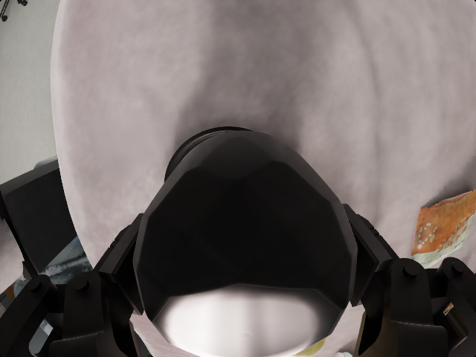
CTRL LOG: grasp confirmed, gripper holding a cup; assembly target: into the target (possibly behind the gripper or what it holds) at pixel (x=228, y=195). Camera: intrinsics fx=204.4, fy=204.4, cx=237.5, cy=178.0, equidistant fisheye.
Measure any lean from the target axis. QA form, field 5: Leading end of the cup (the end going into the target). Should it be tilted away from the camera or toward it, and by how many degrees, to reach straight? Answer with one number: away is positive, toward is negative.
2°

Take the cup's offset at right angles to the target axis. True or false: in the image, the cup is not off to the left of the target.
True

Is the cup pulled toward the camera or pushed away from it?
pulled

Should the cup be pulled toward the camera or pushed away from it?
pushed
